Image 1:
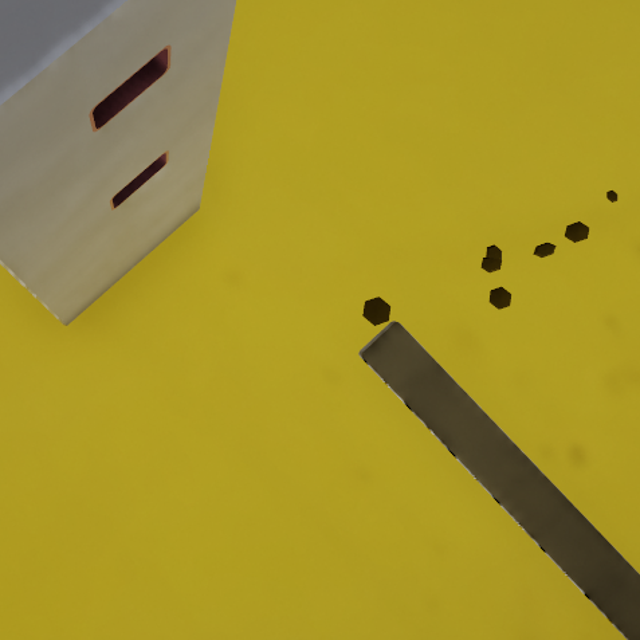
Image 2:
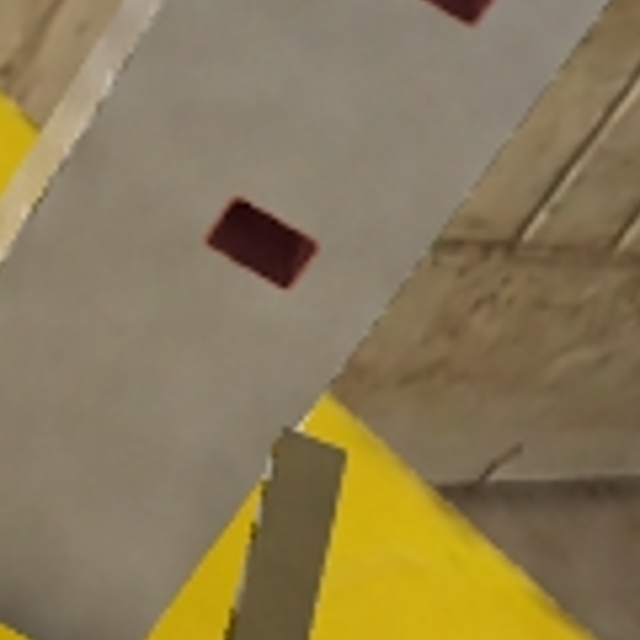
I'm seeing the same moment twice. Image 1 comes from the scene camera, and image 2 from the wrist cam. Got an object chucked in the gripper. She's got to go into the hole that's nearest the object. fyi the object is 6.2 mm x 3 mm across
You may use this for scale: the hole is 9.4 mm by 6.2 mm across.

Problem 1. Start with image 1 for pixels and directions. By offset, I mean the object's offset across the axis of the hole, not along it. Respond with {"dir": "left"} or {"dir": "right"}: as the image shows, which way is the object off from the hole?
{"dir": "right"}

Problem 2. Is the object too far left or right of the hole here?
right

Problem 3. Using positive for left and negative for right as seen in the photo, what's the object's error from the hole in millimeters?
-8.4 mm

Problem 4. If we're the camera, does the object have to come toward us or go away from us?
away from us

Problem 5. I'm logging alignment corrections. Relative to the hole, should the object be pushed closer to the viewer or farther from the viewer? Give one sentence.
It should be pushed farther from the viewer.

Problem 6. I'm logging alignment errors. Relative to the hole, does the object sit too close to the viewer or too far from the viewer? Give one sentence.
It sits too close to the viewer.

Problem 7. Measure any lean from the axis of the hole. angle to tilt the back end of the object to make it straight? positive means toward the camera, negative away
+5°

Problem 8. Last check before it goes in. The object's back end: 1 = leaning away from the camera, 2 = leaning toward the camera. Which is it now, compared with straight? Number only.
1
